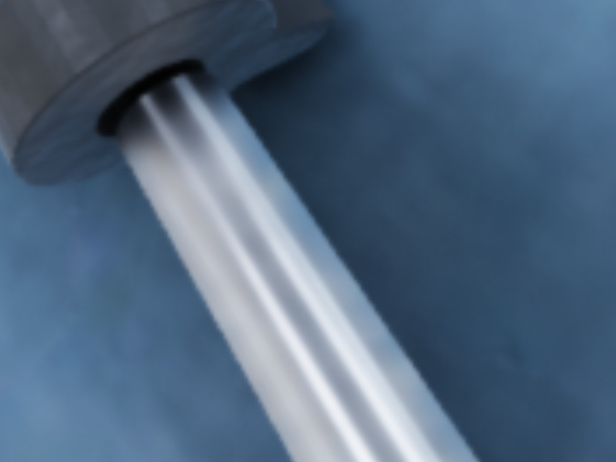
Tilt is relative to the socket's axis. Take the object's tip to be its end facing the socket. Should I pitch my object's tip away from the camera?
No.
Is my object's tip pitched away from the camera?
Yes.
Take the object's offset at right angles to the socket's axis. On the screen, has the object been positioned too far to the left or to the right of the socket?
It has been positioned too far to the right.
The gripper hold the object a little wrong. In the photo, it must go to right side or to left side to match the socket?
Left side
